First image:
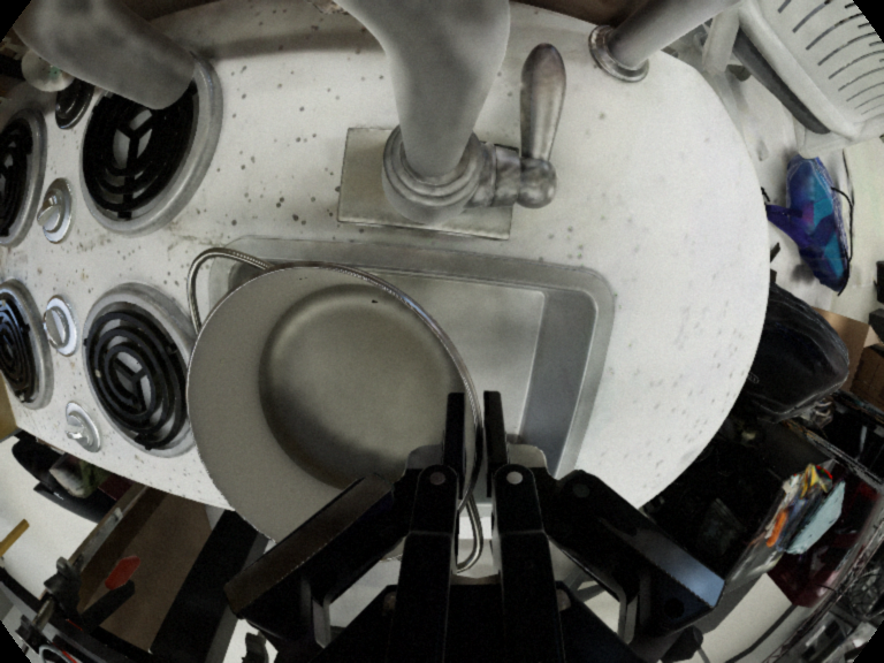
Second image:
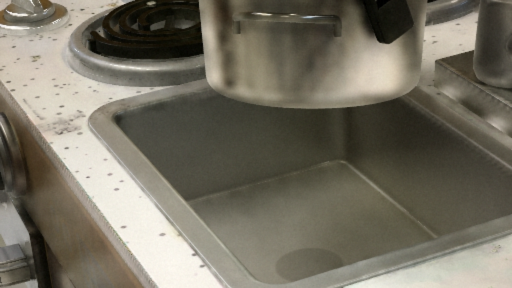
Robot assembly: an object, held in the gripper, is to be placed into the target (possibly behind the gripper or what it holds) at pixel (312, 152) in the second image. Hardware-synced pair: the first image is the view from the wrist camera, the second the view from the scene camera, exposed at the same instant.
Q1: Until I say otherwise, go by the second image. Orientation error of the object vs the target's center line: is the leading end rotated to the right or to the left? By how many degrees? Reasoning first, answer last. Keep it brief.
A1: Leading end at [312, 90]
30 mm back along its center line: [312, 36]
If it were straight, that would be at [309, 40]
The difference has a component of 3.2 px to the right
At about 1.83 px/mm, that's 3.2 / 1.83 = 1.7 mm
Its rear end leans asin(1.7 / 30) = 3° that way, so its leading end points to the left
Answer: 3° left

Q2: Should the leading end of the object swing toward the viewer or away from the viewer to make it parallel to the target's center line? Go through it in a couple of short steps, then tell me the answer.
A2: If it were straight, the object would be seen about 66° from end-on
It's seen about 78° from end-on
Its rear end leans 78 - 66 = 12° away from the viewer, so its leading end points toward the viewer
Answer: Away

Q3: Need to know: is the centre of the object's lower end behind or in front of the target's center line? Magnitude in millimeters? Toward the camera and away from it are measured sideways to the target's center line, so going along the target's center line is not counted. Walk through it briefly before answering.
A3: The second image: leading end at [312, 90], target at [312, 152]
The first image: leading end at [357, 393], target at [403, 402]
Let g be the gap along the axis, d the offset away from the second image's camera, and s the offset to the right in the second image
s ≈ 2.4 mm
In the second image it looks 34.1 mm out along the axis: 0.89 g + 0.45 d = 34.1
In the first image it looks -25.3 mm across the axis (right is positive): -0.9 d + 0.43 s = -25.3
Solving: g = 23.5 mm, d = 29.3 mm
Answer: 29.3 mm behind

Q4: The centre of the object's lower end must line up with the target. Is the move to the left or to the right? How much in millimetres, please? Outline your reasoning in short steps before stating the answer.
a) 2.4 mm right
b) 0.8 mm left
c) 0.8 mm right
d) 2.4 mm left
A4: Leading end at [312, 90], target at [312, 152]
Gap along the axis ≈ 23.6 mm
Pushed straight in, it lands at [315, 128]
Its miss has a component of 4.3 px to the right
Scale that way ≈ 1.81 px/mm
Offset = 4.3 / 1.81 = 2.4 mm
Answer: d
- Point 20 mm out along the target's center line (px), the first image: [402, 418]
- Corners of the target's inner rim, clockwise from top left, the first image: [228, 257], [601, 293], [546, 502], [247, 479]
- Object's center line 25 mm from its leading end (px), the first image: [341, 407]
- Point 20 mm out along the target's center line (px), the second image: [310, 119]
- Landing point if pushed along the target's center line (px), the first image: [363, 376]

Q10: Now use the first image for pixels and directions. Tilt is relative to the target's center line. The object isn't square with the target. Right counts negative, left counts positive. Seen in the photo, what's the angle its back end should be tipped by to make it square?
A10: -11°

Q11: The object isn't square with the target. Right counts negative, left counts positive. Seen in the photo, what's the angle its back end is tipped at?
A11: 11°
